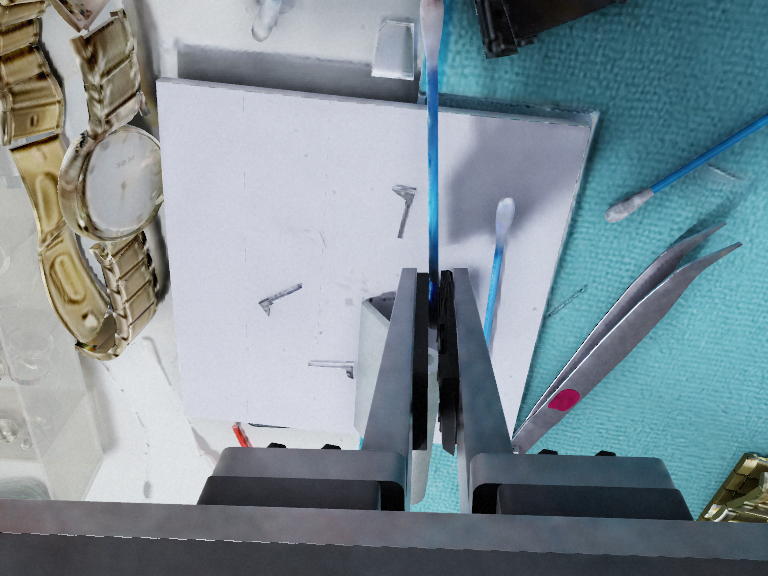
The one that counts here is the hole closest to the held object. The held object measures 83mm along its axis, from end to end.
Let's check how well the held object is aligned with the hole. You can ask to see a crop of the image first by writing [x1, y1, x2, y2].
[310, 190, 530, 410]
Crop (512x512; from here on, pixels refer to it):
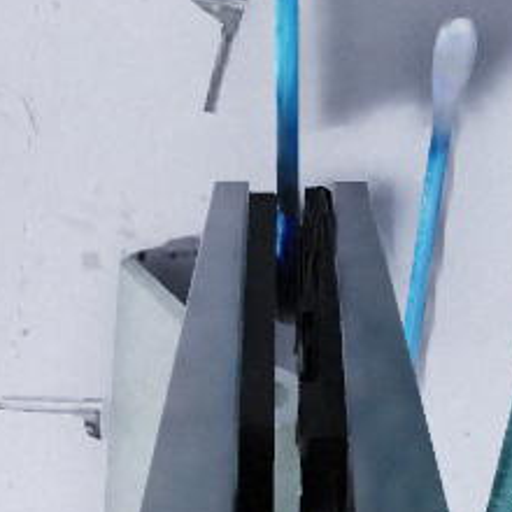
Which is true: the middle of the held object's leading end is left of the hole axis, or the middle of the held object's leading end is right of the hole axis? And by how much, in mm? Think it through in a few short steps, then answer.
Leading end at (289, 322), hole at (263, 393)
Gap along the axis ≈ 11.4 mm
Pushed straight in, it lands at (278, 402)
Its miss has a component of 16.9 px right
Scale that way ≈ 8.48 px/mm
Offset = 16.9 / 8.48 = 2.0 mm
So: right, 2.0 mm
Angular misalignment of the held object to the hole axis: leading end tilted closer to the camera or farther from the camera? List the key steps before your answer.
If it were straight, the held object would be seen about 56° from end-on
It's seen about 59° from end-on
Its rear end leans 59 - 56 = 3° farther from the camera, so its leading end points closer to the camera
So: closer
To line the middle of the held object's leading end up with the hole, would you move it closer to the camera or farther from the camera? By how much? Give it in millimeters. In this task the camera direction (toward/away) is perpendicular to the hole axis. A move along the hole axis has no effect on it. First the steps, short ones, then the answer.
Leading end at (289, 322), hole at (263, 393)
Gap along the axis ≈ 11.4 mm
Pushed straight in, it lands at (278, 402)
Its miss has a component of 7.2 px closer to the camera
Scale that way ≈ 5.07 px/mm
Offset = 7.2 / 5.07 = 1.4 mm
So: farther, 1.4 mm
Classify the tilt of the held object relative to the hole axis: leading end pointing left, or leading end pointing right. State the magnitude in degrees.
right, 6°
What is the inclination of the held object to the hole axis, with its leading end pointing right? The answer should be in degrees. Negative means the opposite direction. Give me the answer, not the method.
6
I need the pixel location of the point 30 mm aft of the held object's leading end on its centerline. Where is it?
(288, 78)
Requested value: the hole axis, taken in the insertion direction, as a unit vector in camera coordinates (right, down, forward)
[-0.07, 0.86, 0.51]
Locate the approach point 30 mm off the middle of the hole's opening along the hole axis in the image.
(290, 172)
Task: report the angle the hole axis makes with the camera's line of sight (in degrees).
53°
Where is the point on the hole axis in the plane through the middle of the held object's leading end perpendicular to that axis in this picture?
(272, 313)
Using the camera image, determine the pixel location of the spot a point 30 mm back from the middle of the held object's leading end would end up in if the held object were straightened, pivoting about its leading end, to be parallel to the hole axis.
(320, 85)
